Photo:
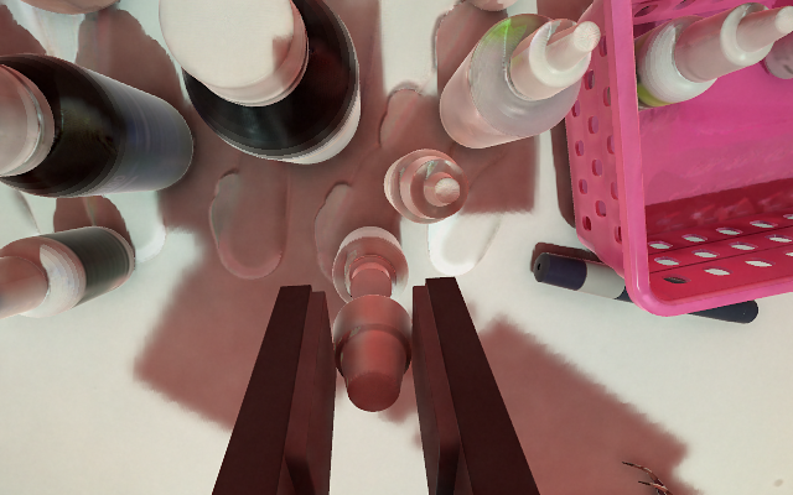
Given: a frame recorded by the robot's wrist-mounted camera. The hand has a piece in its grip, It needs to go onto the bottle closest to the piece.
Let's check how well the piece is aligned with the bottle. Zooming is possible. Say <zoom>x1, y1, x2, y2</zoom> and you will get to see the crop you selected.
<zoom>290, 260, 470, 440</zoom>
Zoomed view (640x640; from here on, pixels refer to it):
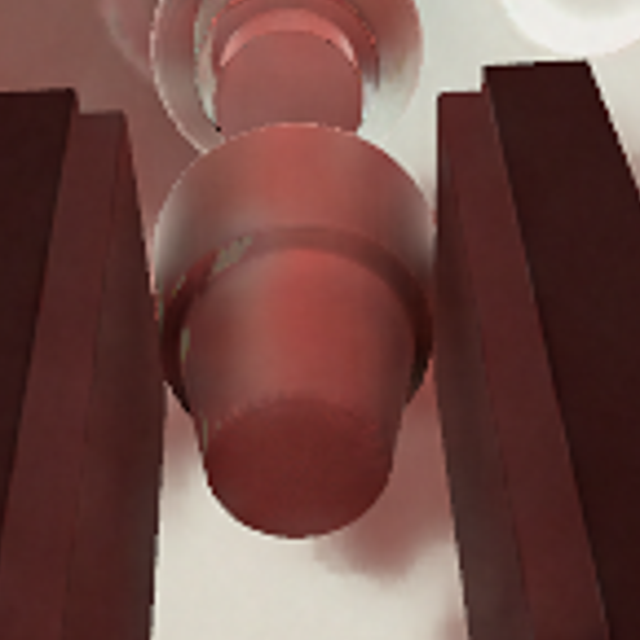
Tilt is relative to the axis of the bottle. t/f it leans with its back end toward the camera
false
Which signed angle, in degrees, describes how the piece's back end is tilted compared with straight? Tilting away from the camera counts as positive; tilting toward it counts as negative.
+8°
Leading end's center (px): [295, 246]
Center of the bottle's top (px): [289, 103]
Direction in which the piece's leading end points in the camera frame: [-0.07, -0.31, 0.95]
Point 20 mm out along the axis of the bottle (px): [290, 172]
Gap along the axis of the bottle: 35.2 mm
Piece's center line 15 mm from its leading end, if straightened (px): [297, 341]
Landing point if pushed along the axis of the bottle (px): [292, 106]
